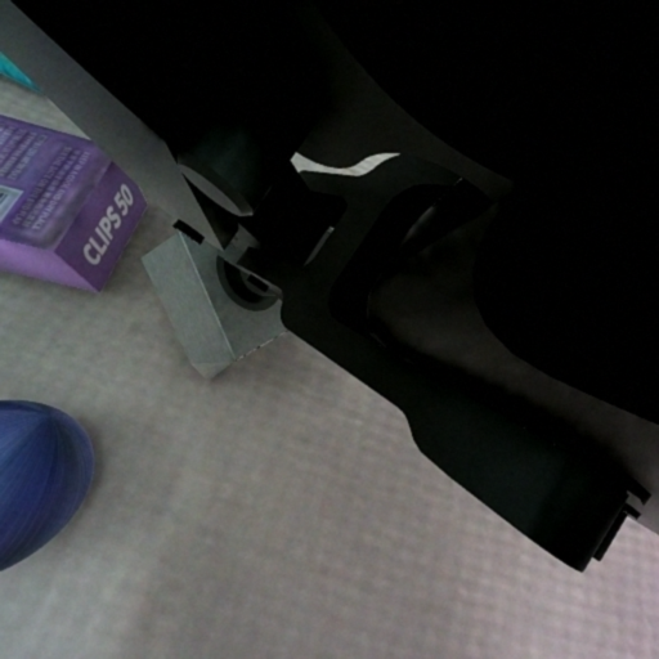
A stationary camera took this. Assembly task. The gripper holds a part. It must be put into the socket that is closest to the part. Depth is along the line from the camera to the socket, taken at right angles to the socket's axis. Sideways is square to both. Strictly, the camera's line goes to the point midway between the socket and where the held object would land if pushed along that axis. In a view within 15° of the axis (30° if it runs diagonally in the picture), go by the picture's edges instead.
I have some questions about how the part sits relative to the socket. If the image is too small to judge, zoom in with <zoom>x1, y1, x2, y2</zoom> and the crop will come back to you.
<zoom>180, 200, 320, 340</zoom>
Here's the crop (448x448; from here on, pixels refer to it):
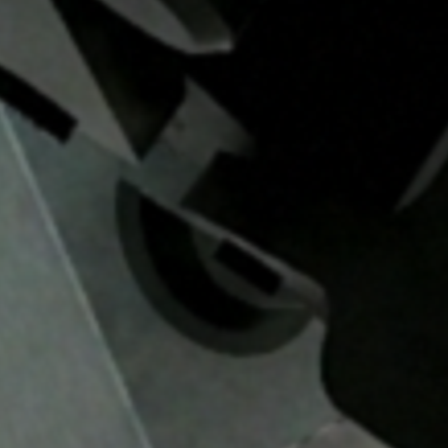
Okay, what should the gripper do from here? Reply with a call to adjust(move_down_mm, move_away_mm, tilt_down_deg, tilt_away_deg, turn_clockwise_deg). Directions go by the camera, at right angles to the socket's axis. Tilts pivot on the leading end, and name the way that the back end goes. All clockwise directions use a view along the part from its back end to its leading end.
adjust(-0.3, 0.0, -5, 7, 0)
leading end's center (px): (263, 223)
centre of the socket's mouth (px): (232, 231)
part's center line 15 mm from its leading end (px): (335, 210)
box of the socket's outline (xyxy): [141, 131, 310, 331]
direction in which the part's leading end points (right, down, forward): [-0.70, -0.04, 0.71]
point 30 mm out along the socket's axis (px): (395, 171)
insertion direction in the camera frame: [-0.75, 0.10, 0.65]
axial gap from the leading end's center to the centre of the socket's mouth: 6.3 mm
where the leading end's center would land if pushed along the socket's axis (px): (233, 234)
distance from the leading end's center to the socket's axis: 0.3 mm
